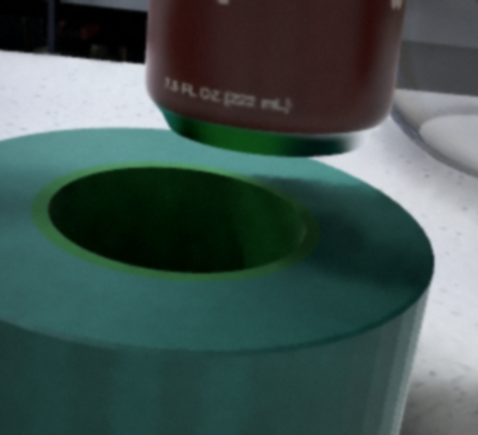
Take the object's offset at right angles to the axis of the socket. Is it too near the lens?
No

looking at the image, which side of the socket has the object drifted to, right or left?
right

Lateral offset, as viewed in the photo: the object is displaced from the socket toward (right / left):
Right

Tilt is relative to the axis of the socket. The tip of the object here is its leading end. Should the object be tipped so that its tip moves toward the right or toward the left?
Its tip should move toward the left.

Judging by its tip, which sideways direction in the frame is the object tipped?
Right

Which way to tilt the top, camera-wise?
Toward the camera.

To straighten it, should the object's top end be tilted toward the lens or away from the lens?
Toward the lens, 5 degrees.

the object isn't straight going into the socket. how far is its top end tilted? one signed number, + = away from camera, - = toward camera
+5°
